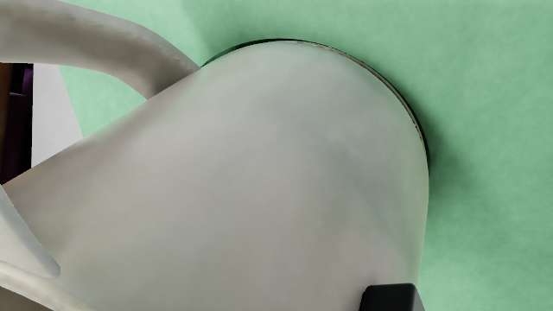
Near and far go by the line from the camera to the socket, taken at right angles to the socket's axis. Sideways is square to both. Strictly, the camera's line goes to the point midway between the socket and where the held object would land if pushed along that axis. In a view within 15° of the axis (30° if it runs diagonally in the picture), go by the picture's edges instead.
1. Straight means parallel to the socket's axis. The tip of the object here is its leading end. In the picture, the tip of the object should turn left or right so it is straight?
left

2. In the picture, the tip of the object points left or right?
right

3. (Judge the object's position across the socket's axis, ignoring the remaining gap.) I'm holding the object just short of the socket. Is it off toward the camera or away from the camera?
It's off toward the camera.

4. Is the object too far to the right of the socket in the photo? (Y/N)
Y

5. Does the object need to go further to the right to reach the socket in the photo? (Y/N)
N

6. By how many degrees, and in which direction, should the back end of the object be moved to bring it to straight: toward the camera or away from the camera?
5.2°, away from the camera

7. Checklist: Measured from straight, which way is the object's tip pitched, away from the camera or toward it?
The tip is pitched 5.2° away from the camera.

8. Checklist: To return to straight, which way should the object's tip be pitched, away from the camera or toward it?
The tip should be pitched 5.2° toward the camera.
